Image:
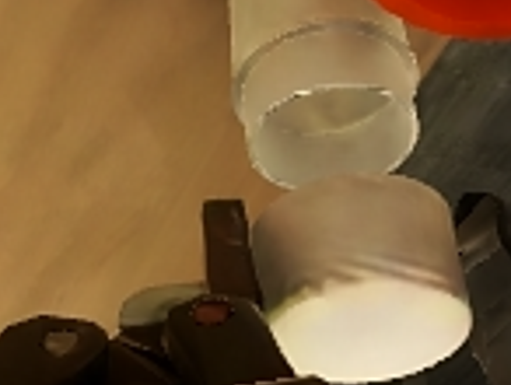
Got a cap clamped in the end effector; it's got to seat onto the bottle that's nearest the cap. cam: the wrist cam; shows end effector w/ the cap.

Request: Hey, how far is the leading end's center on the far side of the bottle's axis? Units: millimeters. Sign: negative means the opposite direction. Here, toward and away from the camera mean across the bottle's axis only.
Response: 3.2
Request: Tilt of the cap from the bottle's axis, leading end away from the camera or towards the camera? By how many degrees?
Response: 0 degrees
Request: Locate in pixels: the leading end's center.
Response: (349, 232)
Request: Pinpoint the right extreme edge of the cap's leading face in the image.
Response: (452, 217)
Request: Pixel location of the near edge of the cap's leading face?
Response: (340, 173)
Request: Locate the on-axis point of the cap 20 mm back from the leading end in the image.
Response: (366, 340)
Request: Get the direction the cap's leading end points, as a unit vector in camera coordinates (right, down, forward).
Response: [-0.02, -0.80, 0.60]
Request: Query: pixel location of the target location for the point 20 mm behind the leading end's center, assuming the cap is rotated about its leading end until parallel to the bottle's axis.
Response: (366, 340)
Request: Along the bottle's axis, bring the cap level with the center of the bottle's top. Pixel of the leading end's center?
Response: (337, 153)
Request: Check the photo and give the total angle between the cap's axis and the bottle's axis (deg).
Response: 0 degrees
